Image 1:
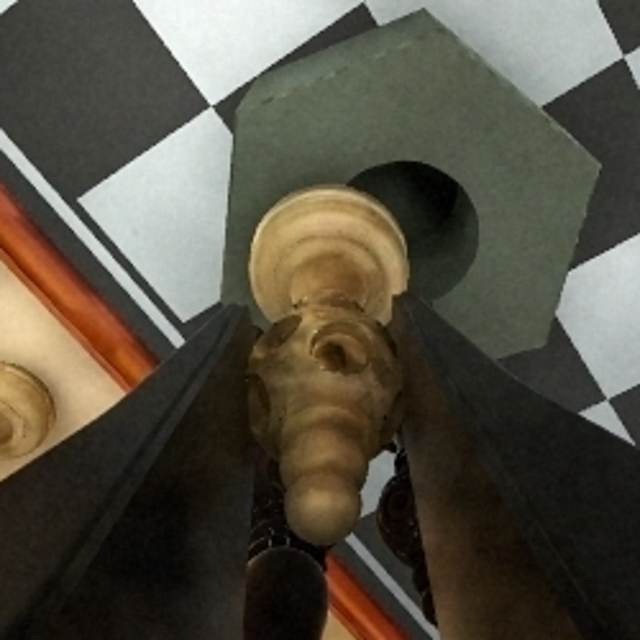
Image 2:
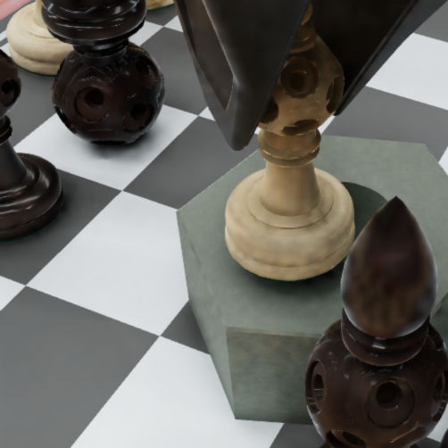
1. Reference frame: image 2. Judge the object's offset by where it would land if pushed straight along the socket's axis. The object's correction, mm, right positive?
10.5 mm
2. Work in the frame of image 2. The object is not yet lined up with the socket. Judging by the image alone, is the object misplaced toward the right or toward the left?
Toward the left
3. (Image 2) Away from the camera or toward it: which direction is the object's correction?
Away from the camera.
